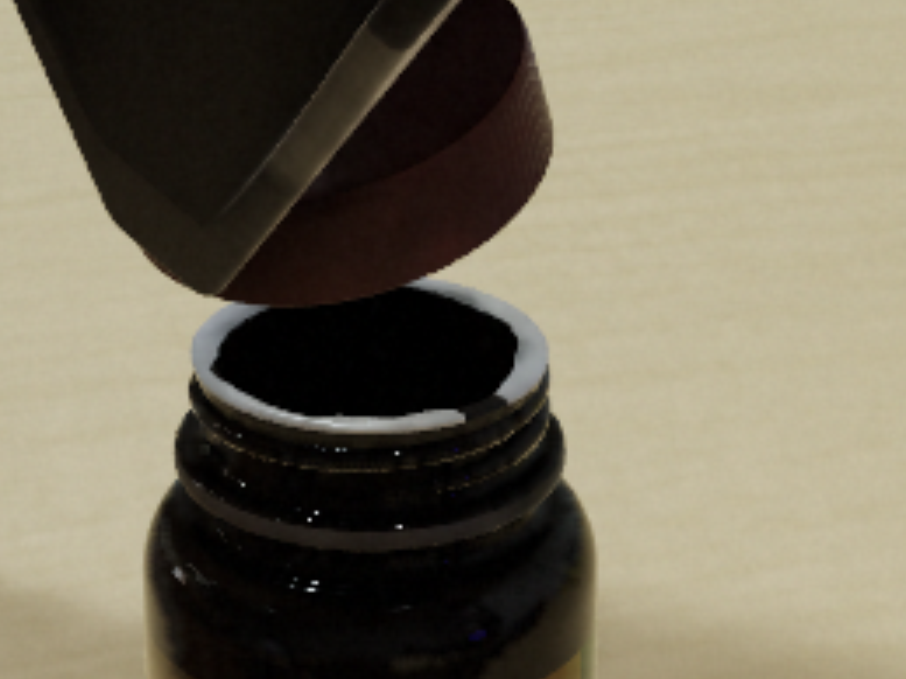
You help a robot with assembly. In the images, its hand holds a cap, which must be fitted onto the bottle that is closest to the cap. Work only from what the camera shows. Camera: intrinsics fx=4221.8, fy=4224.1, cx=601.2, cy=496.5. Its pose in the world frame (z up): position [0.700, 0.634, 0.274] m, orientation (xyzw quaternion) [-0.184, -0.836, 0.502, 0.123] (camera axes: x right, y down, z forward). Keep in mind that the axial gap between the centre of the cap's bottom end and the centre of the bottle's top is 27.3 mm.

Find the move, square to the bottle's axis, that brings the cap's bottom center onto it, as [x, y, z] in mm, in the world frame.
[-9.6, -16.2, 0.0]
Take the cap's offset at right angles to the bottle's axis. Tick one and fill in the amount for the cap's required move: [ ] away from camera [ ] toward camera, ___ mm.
Away from camera, 18.6 mm
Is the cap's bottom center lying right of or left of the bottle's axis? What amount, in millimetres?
2.6 mm left
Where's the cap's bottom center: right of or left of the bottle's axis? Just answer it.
left
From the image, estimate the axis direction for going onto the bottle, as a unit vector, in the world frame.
[0.00, 0.00, -1.00]
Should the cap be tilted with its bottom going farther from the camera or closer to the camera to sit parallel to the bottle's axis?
closer
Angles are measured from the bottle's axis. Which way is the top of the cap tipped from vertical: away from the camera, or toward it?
toward
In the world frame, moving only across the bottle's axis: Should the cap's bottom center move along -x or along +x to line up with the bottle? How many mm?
9.6 mm -x
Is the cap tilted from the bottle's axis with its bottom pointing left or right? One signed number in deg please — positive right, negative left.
12
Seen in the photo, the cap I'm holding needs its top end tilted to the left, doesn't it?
No
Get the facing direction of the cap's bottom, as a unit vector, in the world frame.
[-0.27, -0.11, -0.96]
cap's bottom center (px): (341, 171)
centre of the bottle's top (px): (369, 346)
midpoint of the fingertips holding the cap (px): (273, 124)
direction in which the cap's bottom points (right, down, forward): [0.17, 0.75, 0.64]
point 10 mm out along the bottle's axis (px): (369, 256)
